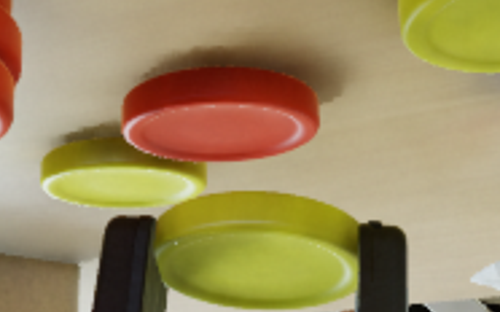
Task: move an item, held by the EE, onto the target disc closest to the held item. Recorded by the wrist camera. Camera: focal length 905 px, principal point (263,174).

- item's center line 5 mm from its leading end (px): (258,269)
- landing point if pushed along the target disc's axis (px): (255,115)
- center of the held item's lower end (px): (260,238)
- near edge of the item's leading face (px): (263,187)
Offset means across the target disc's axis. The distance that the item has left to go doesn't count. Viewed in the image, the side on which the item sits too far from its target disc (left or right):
Right
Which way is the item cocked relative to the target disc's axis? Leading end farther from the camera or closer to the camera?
farther
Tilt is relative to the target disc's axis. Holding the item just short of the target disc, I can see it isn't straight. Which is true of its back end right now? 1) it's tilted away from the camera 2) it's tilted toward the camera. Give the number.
2
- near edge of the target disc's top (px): (218,100)
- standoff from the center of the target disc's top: 0.019 m
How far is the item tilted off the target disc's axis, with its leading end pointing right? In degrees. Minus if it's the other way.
4.9
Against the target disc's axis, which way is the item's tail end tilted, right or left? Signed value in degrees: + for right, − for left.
-4.9
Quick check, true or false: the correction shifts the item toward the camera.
False
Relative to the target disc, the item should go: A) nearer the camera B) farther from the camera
B
